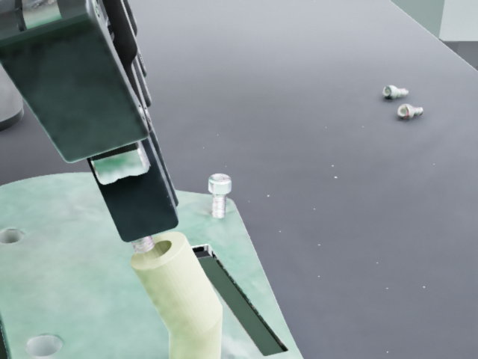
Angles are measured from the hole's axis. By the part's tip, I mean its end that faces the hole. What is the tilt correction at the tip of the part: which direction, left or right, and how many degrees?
Right, 5°
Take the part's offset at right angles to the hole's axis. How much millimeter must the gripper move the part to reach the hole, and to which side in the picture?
3.6 mm to the right
